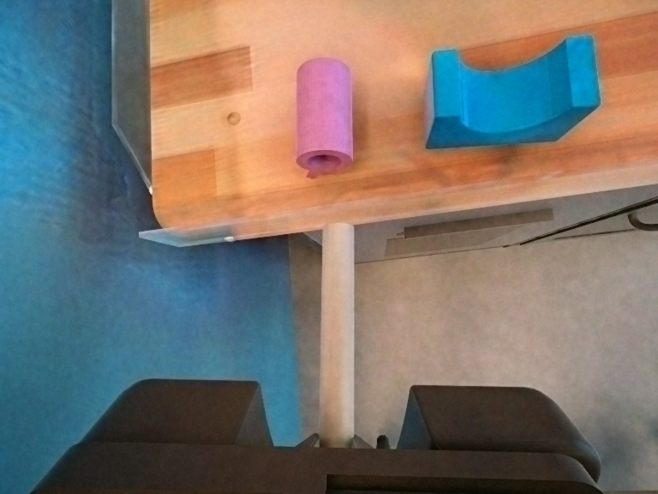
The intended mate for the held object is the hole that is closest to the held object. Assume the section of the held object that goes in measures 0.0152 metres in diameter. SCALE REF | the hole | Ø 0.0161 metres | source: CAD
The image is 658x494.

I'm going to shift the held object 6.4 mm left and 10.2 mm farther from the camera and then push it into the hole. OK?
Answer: No. That move goes the wrong way. Tilt the held object's back end 3 deg farther from the camera, pivoting on its leading end. Shift the held object 6.4 mm left and 10.2 mm closer to the camera. Then push it straight in.

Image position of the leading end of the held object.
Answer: (338, 226)

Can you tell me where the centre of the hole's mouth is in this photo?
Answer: (324, 162)

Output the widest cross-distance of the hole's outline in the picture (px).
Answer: 35 px

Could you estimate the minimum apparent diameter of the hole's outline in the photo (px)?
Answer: 14 px

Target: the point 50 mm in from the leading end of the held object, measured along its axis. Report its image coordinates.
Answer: (336, 333)

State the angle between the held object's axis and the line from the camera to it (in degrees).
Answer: 76 deg

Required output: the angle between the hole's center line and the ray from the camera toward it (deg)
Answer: 68 deg

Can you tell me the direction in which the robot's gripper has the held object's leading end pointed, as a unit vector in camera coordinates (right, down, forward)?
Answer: [0.02, -0.98, 0.18]

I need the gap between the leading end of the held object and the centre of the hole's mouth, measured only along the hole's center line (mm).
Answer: 28.1 mm

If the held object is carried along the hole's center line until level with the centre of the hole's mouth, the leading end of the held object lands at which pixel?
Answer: (337, 170)

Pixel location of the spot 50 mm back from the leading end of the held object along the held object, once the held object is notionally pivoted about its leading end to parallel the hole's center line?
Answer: (339, 333)

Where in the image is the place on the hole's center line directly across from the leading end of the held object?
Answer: (324, 221)
